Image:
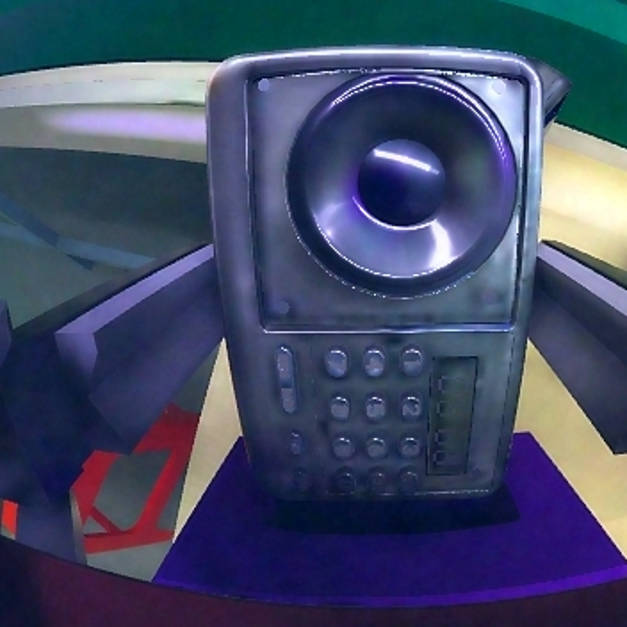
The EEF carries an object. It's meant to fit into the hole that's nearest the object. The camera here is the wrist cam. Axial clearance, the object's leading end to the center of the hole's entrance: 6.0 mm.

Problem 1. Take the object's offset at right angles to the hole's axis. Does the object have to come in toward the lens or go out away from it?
in
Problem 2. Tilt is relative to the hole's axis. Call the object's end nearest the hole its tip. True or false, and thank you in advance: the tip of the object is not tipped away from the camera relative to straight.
False
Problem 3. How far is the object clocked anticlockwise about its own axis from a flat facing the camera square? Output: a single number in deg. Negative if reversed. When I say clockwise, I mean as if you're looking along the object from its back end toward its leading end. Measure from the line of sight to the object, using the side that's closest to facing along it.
-1.0
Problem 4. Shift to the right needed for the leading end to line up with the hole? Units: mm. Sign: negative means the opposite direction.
+3.4
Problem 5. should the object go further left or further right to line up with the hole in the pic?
further right
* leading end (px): [378, 473]
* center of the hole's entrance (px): [390, 498]
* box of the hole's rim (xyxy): [255, 464, 526, 531]
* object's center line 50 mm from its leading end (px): [375, 315]
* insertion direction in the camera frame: [0.00, 0.98, 0.20]
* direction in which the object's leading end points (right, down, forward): [0.00, 0.93, 0.36]
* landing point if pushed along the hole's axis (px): [378, 489]
